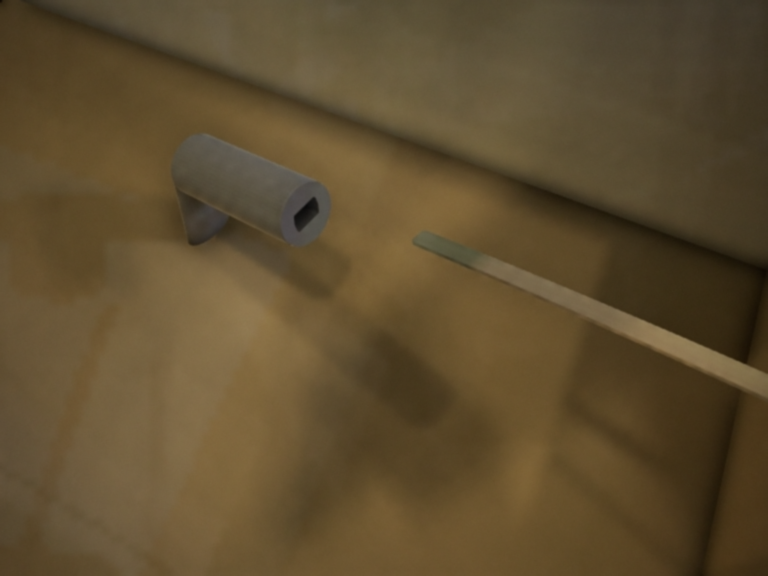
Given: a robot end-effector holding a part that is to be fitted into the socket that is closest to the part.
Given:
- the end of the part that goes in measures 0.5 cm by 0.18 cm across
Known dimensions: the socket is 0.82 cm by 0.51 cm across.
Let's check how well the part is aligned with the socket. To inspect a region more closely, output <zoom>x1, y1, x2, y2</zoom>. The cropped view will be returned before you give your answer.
<zoom>180, 0, 510, 330</zoom>
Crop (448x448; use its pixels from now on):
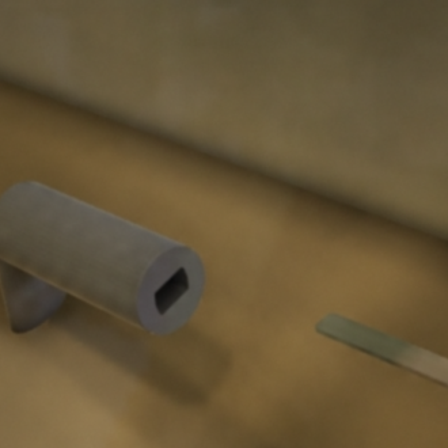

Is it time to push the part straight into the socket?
No. Swing the part's back end 7° away from the viewer, pivoting on its leading end. Twist it 5° anticlockwise, as seen from its back end. Move the part 5.8 mm toward the bottom of the picture and 8.0 mm toward the viewer. Then push it straight in.

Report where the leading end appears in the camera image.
(323, 321)

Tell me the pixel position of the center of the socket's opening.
(171, 291)

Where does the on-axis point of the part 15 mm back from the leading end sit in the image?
(387, 351)

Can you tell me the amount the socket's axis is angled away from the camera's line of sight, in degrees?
49

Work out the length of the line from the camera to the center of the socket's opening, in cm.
21.9 cm

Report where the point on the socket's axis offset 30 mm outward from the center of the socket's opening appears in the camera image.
(300, 350)

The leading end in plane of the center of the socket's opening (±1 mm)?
no

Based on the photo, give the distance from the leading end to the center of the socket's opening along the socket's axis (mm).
26.3

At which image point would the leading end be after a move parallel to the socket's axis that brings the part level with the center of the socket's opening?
(212, 273)

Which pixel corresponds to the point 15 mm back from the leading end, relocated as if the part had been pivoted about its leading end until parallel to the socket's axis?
(394, 352)
